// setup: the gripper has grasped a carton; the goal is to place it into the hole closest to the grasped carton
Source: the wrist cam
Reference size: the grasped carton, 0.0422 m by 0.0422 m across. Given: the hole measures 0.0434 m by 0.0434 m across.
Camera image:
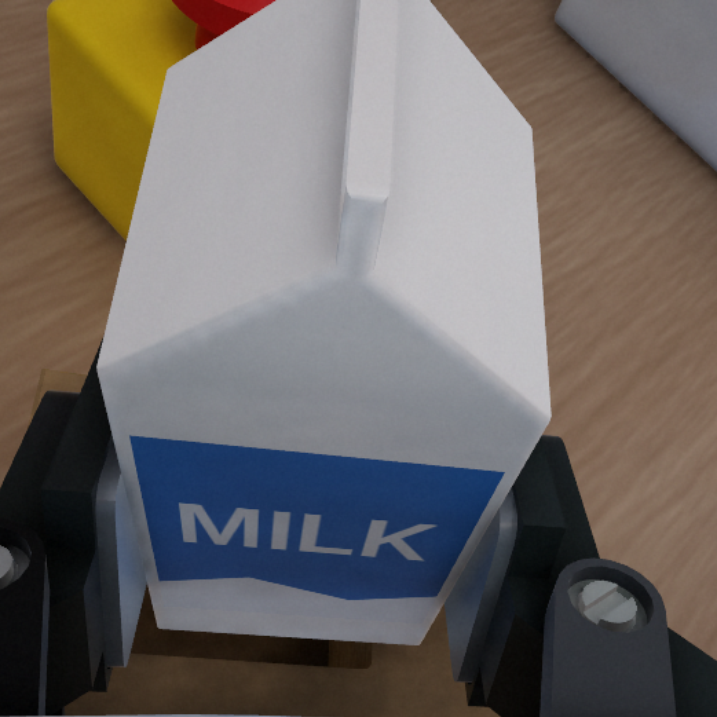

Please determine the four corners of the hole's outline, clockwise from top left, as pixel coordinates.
[149, 424], [374, 455], [371, 669], [111, 652]

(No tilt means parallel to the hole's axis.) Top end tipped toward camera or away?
toward

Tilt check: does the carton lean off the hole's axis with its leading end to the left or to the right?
Right

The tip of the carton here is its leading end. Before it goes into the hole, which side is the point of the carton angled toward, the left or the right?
It's angled toward the right.

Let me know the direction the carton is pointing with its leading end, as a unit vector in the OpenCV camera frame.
[-0.19, 0.49, 0.85]

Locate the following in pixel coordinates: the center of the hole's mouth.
[257, 543]

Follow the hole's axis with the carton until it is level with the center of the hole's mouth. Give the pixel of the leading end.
[289, 548]

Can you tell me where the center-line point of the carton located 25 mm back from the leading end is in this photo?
[312, 449]

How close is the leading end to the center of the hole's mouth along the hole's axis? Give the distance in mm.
12.5 mm

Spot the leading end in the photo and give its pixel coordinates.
[302, 519]

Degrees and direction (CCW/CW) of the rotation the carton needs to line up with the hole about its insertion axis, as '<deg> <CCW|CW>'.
2 CCW

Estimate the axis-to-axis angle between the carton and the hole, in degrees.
7
